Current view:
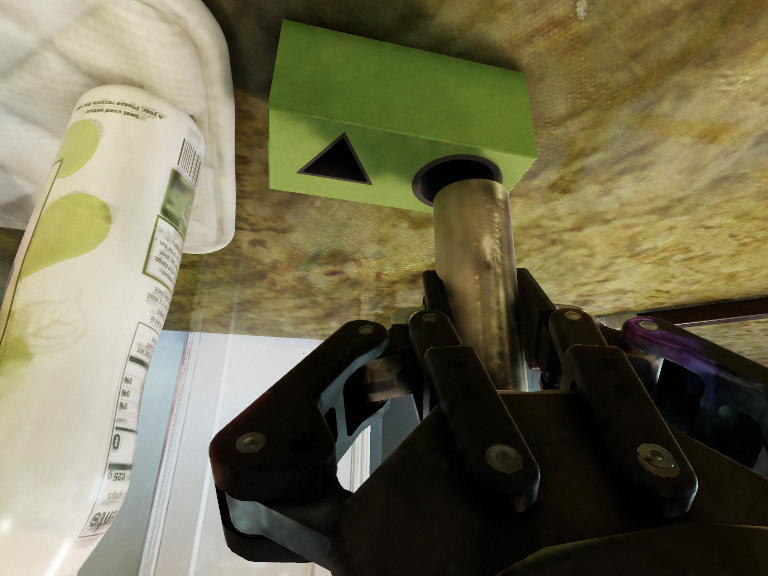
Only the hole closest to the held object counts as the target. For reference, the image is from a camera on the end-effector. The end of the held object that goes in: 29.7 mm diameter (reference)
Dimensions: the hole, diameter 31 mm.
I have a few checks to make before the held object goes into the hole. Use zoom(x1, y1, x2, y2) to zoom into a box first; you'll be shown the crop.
zoom(310, 130, 600, 420)
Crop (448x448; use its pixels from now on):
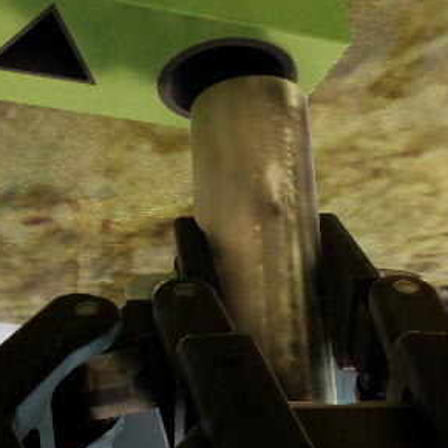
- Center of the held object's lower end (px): [247, 106]
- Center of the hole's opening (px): [226, 84]
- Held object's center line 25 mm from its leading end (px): [253, 194]
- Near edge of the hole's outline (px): [223, 45]
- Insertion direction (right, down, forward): [0.02, -0.91, 0.41]
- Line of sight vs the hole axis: 53 deg
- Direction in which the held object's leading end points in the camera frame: [0.01, -0.94, 0.35]
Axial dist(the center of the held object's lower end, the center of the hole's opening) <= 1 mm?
No
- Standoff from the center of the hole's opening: 7.8 mm
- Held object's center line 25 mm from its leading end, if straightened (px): [253, 191]
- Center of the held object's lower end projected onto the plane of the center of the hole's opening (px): [246, 82]
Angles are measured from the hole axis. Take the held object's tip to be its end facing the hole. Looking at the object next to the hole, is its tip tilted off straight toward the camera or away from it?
Its tip is tilted off toward the camera.
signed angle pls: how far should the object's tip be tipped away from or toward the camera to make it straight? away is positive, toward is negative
+4°
